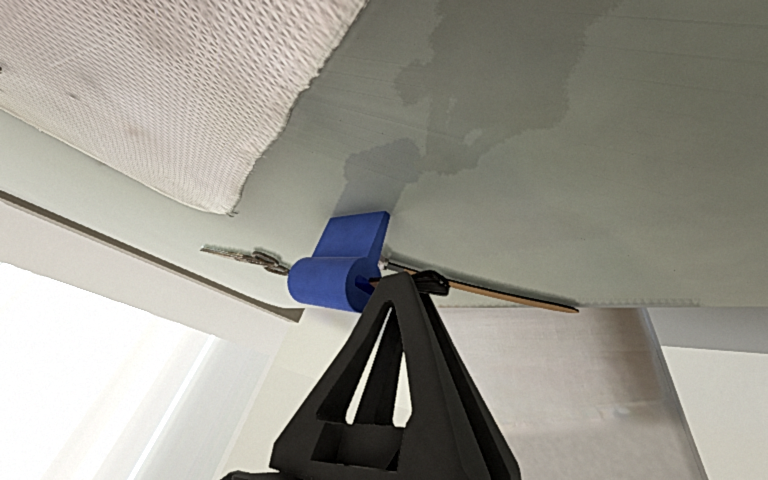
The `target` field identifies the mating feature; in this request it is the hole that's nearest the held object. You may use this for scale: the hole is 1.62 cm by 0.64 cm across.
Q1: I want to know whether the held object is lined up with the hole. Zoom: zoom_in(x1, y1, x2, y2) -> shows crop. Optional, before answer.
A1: zoom_in(330, 230, 470, 370)
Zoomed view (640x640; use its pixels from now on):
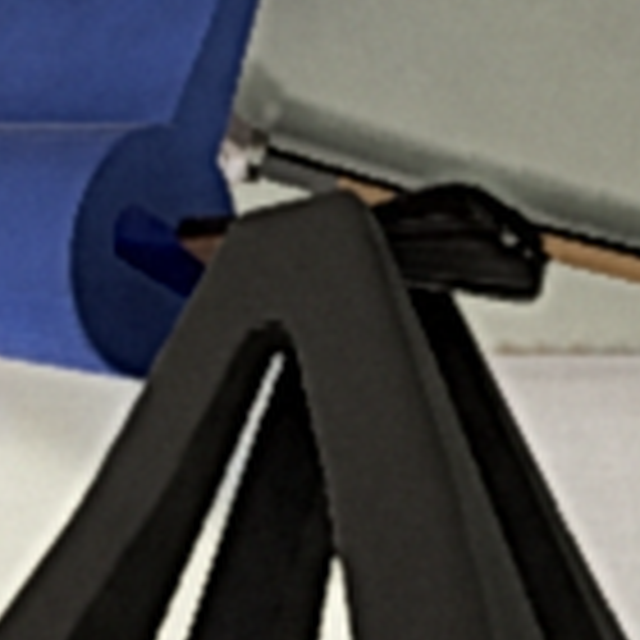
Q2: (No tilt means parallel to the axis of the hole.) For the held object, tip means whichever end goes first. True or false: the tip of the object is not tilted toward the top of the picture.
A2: True
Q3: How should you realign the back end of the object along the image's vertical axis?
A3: Tilt it down
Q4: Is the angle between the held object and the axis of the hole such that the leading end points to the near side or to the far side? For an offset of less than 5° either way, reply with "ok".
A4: ok
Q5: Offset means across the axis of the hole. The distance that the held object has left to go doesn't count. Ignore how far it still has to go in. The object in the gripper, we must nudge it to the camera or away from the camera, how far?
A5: To the camera, 4.9 mm.
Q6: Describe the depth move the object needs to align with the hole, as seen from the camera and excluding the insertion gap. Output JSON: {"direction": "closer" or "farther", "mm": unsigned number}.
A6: {"direction": "closer", "mm": 4.9}
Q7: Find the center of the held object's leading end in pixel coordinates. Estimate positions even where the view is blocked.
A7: (203, 252)
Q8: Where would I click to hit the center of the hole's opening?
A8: (161, 251)
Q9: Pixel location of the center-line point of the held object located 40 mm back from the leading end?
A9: (527, 243)
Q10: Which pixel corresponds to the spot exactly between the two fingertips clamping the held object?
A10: (337, 233)
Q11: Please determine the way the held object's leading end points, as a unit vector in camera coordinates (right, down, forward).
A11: [-0.79, 0.12, 0.60]
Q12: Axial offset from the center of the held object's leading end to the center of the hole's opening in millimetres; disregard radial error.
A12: 2.0 mm
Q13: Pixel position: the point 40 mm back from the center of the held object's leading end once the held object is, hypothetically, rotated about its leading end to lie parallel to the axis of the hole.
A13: (525, 279)
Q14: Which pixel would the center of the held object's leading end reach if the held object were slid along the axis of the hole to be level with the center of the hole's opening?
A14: (189, 251)
